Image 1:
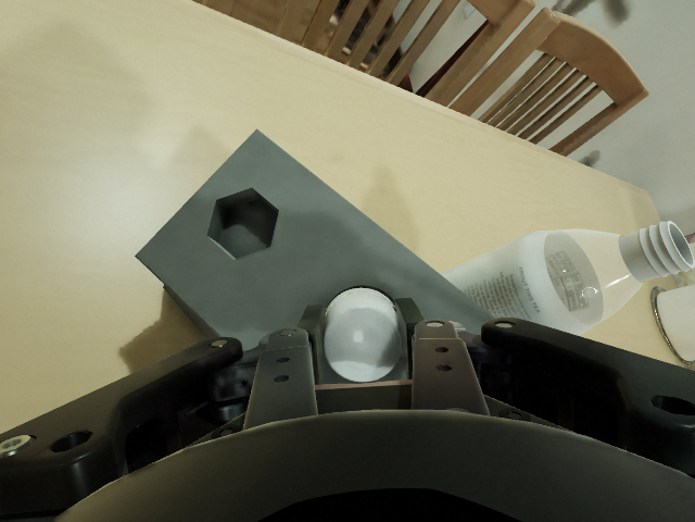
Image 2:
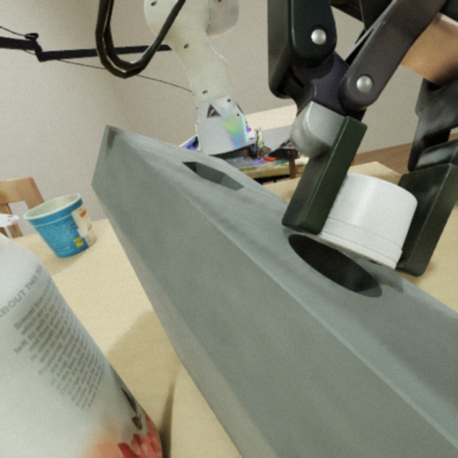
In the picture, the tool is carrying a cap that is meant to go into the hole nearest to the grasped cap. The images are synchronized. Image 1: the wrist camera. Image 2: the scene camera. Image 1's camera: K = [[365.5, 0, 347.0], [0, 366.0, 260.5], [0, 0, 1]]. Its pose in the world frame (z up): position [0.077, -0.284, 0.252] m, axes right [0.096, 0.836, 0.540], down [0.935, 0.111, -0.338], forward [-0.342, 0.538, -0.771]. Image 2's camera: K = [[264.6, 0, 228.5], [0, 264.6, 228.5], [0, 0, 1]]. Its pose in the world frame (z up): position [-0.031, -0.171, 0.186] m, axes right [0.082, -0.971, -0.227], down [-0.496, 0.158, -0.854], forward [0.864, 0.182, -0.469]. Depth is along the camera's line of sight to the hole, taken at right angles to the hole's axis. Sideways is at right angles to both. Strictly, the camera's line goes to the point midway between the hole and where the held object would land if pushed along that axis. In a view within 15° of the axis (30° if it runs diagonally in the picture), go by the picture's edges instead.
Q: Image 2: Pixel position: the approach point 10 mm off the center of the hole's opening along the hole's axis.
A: (348, 238)

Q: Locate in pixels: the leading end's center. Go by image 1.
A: (361, 325)

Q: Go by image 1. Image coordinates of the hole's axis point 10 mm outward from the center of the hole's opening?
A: (362, 325)

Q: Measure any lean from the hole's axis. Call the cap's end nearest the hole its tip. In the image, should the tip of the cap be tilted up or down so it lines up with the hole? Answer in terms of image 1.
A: down

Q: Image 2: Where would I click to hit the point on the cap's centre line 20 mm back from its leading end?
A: (366, 198)

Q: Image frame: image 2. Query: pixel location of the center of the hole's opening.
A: (333, 261)

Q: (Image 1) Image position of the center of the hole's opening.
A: (362, 326)

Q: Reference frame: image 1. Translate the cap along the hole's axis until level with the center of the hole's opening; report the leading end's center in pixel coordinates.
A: (361, 325)

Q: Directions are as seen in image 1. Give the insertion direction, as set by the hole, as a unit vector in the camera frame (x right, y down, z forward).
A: [0.05, 0.20, 0.98]

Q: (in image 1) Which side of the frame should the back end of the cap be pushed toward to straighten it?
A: Left

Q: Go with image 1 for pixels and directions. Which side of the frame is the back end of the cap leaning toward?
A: Right

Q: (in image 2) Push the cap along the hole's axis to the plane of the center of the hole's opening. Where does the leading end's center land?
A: (334, 262)

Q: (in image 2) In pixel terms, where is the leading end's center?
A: (343, 250)

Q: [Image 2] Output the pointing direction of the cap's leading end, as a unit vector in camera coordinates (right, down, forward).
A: [-0.39, 0.92, 0.04]

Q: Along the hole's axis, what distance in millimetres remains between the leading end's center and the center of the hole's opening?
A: 6 mm

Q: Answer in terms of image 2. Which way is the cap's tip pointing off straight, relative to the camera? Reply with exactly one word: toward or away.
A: toward

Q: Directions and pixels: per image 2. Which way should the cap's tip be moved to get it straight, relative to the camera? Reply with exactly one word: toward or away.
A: away
